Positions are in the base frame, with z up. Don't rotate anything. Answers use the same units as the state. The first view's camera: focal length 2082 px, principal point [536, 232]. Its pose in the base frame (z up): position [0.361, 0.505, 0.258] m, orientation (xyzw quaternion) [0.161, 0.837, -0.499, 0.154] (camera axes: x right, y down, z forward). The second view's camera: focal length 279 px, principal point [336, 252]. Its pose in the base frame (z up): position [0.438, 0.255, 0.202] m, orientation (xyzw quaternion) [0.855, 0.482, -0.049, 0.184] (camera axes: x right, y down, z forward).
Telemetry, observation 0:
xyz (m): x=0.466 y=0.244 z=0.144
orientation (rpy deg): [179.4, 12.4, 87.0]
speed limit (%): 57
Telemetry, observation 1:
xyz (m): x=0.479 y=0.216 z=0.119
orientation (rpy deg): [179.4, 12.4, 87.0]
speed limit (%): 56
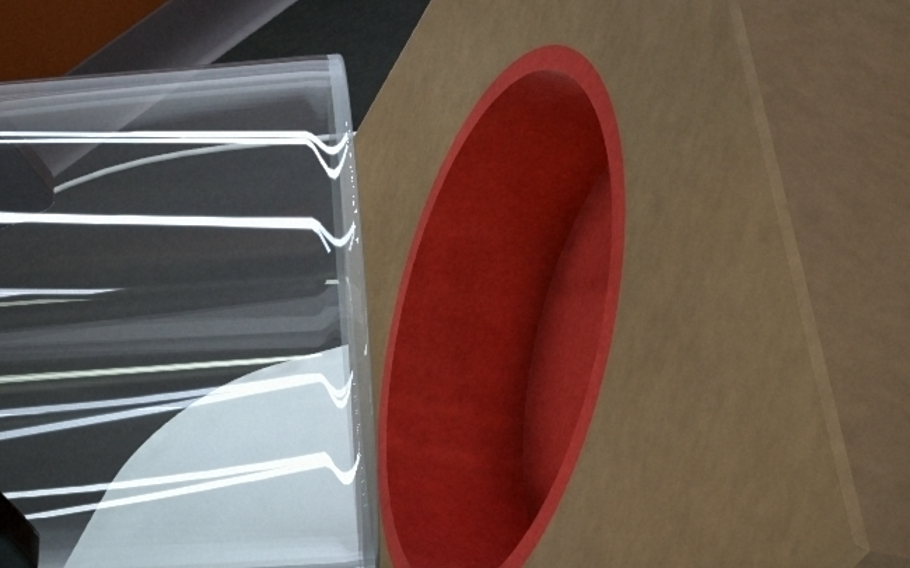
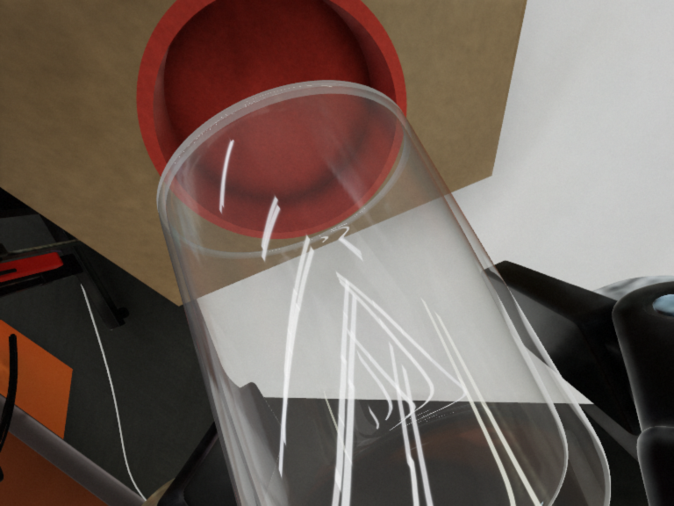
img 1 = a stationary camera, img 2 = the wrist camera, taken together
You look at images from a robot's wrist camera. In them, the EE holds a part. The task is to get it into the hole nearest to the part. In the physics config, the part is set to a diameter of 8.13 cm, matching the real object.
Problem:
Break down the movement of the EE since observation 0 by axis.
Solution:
x=0.013 y=-0.028 z=-0.025
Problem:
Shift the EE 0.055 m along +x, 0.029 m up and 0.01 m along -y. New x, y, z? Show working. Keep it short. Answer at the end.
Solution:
Now at x=0.479 y=0.216 z=0.119
Move by x=0.055 y=-0.010 z=0.029
x: 0.479 + 0.055 = 0.534
y: 0.216 - 0.010 = 0.206
z: 0.119 + 0.029 = 0.148
=> x=0.534 y=0.206 z=0.148
